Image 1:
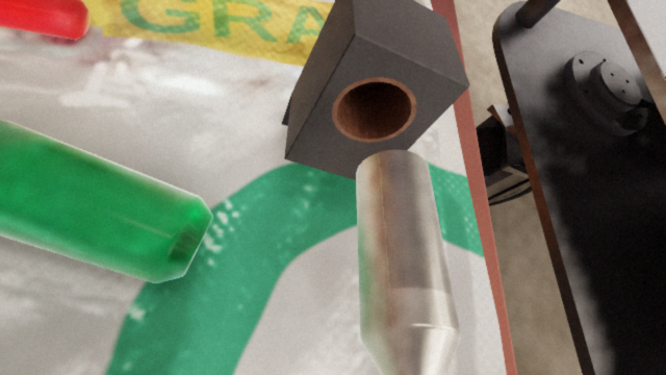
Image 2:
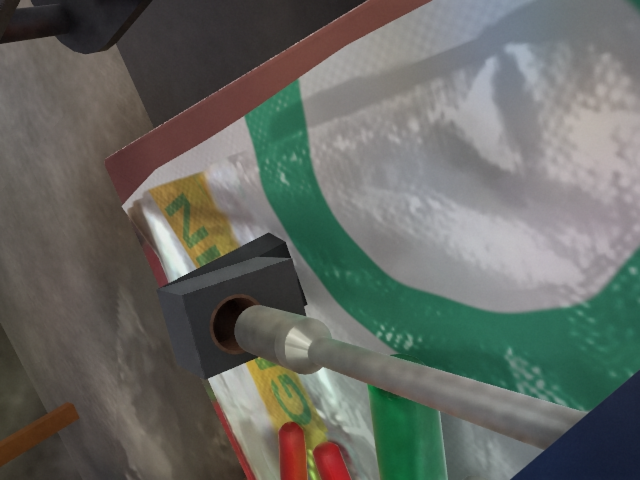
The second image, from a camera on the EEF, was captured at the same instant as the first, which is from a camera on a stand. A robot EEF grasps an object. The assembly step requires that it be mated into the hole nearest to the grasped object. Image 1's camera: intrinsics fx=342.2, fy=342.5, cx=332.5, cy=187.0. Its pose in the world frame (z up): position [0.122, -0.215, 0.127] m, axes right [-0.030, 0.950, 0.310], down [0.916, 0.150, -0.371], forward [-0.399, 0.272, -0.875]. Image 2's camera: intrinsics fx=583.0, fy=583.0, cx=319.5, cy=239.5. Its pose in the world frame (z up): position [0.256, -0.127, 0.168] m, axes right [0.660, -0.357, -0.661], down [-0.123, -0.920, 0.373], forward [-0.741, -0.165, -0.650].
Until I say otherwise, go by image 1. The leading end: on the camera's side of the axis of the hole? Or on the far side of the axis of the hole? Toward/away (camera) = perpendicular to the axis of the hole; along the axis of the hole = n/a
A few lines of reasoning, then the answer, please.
Image 1: leading end at (391, 173), hole at (373, 113)
Image 2: leading end at (256, 328), hole at (238, 324)
Let g be the gap along the axis, d the offset away from image 1's camera, and s the offset to the right in image 1
s ≈ 2.8 mm
In image 1 it looks 14.1 mm out along the axis: 0.68 g + 0.74 d - 0.02 s = 14.1
In image 2 it looks -0.1 mm across the axis (down is positive): -0.94 d - 0.33 s = -0.1
Solving: g = 21.8 mm, d = -0.9 mm
Final answer: Camera's side

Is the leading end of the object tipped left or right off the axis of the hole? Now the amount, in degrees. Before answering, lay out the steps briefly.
Leading end at (391, 173)
30 mm back along its center line: (406, 302)
If it were straight, that would be at (407, 303)
The difference has a component of 0.9 px left
At about 5.64 px/mm, that's 0.9 / 5.64 = 0.2 mm
Its back end leans asin(0.2 / 30) = 0° that way
Final answer: 0 degrees

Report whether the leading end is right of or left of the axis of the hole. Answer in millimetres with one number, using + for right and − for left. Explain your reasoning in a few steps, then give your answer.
Leading end at (391, 173), hole at (373, 113)
Gap along the axis ≈ 21.8 mm
Pushed straight in, it lands at (383, 109)
Its miss has a component of 10.5 px right
Scale that way ≈ 3.74 px/mm
Offset = 10.5 / 3.74 = 2.8 mm
Final answer: 2.8
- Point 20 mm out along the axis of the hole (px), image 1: (379, 170)
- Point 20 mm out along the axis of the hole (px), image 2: (261, 330)
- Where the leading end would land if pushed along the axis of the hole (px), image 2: (231, 321)

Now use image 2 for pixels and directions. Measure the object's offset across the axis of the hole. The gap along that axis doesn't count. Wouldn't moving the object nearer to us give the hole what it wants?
No

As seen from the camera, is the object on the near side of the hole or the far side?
near

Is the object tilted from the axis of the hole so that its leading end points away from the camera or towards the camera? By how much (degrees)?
0 degrees
